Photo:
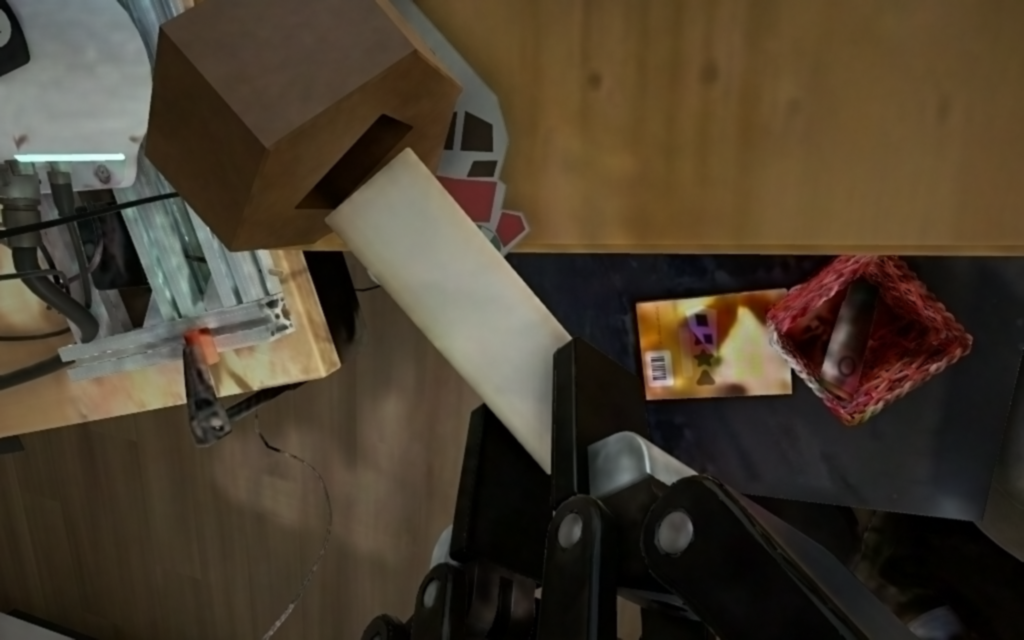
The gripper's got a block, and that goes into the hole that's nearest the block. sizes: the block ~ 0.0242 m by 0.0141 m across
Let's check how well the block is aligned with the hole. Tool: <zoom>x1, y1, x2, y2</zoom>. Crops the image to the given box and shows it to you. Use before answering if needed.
<zoom>190, 0, 680, 490</zoom>
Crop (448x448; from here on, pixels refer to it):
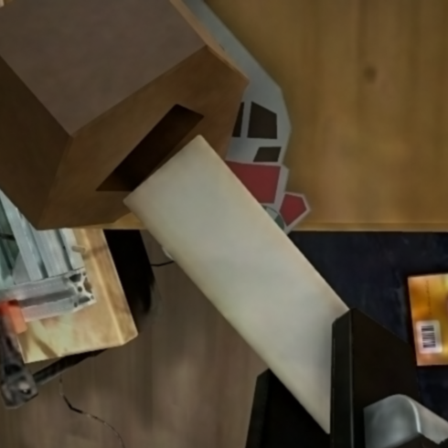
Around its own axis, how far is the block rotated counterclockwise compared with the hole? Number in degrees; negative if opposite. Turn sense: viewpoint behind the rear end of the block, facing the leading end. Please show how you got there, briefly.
Across its leading end, its midline runs from (129, 203) to (203, 139)
Matched to the hole, that would run from (134, 204) to (200, 138)
So it's rolled about 14° clockwise
Answer: -14
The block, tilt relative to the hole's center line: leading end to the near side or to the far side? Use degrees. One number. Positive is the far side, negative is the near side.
-3
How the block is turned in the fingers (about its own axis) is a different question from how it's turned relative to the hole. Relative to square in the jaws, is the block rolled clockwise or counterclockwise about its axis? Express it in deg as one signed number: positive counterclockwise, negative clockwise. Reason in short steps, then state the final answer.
Across its leading end, its midline runs from (129, 203) to (203, 139)
Square in the fingers, that would run from (142, 201) to (193, 138)
So it's rolled about 33° clockwise
Answer: -33
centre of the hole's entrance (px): (151, 151)
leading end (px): (166, 171)
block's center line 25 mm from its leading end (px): (233, 248)
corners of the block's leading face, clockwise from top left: (121, 200), (199, 132), (207, 146), (137, 206)
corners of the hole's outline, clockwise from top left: (176, 103), (205, 115), (132, 191), (94, 191)
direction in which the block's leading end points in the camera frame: [-0.65, -0.76, -0.08]
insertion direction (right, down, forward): [-0.65, -0.76, -0.03]
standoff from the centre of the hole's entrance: 5.8 mm
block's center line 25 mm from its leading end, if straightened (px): (232, 248)
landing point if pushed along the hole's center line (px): (150, 153)
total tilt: 3 degrees
